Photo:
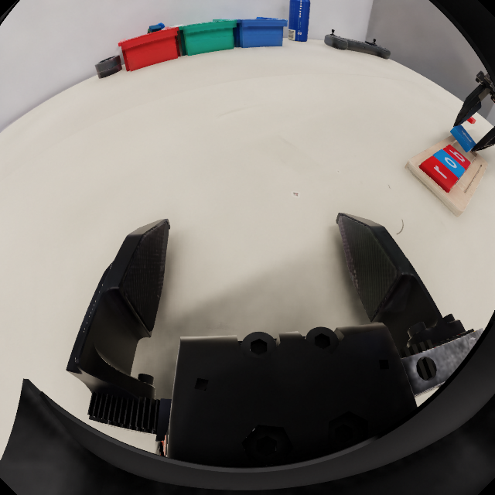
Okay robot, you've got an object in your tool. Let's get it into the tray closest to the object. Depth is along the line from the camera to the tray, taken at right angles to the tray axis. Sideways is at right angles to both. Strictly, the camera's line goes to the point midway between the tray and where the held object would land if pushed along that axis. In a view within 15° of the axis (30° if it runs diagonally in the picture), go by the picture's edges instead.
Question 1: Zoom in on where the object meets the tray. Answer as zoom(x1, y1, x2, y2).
zoom(395, 100, 495, 200)
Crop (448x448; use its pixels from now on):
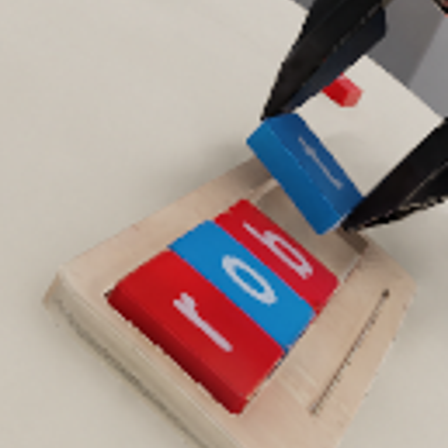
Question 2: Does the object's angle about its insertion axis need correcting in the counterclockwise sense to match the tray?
Yes.
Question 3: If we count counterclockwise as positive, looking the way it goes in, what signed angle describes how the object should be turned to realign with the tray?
5.4°
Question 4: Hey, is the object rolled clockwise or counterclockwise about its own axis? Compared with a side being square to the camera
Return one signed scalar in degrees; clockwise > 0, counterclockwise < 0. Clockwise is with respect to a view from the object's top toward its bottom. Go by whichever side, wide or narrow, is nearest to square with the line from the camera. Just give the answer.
6.5
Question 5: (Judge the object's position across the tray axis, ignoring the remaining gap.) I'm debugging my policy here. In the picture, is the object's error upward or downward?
Upward
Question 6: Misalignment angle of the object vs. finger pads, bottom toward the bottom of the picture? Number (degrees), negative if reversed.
-1.2
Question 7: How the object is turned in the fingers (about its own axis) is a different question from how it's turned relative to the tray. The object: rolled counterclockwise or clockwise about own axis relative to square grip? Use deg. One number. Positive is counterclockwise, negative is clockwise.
3.5
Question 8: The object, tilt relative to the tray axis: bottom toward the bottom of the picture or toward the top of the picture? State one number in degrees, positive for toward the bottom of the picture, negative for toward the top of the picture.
-13.1
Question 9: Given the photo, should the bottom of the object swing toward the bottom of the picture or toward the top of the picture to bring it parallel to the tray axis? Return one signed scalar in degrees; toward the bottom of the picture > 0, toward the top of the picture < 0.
13.1
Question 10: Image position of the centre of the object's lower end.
(298, 181)
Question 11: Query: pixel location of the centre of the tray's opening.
(307, 226)
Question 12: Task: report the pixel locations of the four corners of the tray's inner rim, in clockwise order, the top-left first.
(231, 207), (285, 170), (370, 243), (333, 295)
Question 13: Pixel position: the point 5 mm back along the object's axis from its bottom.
(309, 170)
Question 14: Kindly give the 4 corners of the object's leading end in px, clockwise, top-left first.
(242, 140), (278, 130), (348, 221), (318, 238)
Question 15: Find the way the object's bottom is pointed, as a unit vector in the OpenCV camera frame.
[-0.06, 0.31, 0.95]
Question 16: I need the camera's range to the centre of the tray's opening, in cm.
32.9 cm
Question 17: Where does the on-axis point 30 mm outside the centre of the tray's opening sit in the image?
(357, 141)
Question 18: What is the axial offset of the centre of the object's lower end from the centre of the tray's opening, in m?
0.0078 m
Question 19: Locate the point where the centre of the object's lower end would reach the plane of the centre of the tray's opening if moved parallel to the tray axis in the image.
(286, 202)
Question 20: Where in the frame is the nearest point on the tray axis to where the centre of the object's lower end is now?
(320, 204)
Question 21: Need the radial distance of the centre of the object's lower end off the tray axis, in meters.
0.0097 m
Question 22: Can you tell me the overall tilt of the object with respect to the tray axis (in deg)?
13.9 degrees
